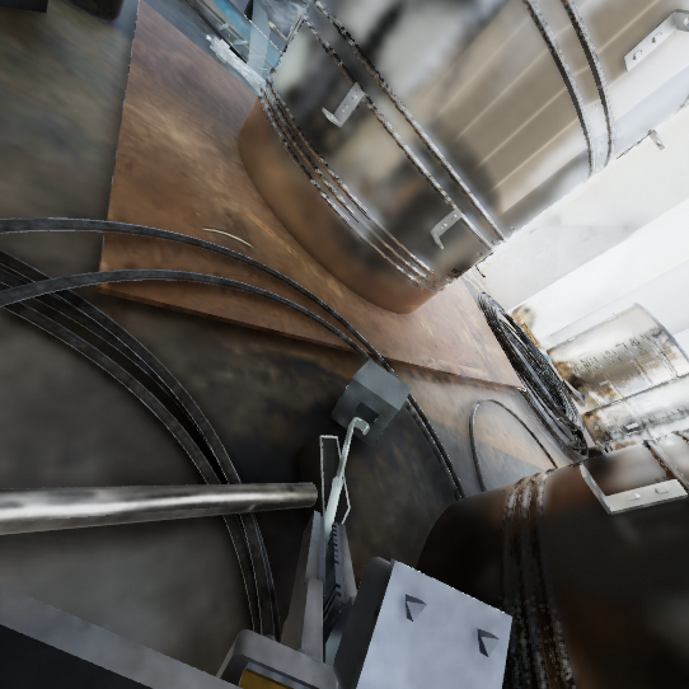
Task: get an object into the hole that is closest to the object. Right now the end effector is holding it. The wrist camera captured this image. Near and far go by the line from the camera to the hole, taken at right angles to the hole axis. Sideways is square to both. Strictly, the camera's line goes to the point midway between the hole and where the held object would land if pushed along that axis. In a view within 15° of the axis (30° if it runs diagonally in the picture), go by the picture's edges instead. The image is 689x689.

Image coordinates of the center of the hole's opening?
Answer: (366,413)

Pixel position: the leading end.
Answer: (360,422)

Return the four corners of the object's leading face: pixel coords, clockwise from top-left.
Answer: (355,415), (369,422), (364,429), (350,423)

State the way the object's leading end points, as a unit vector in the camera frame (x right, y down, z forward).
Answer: [0.16, -0.43, 0.89]

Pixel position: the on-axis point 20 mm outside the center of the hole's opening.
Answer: (357,425)

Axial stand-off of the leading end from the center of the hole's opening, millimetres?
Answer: 13.2 mm

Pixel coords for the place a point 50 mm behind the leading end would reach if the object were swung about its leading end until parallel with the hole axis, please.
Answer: (331,462)

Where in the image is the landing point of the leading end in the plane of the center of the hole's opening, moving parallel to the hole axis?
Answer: (365,414)

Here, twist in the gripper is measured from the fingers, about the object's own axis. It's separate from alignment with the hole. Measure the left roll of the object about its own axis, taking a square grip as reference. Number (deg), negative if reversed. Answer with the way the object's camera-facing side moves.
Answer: 1

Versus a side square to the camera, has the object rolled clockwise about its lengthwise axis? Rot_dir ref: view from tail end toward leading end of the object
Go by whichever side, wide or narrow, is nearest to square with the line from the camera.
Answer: Yes

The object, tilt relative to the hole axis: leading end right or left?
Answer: Left
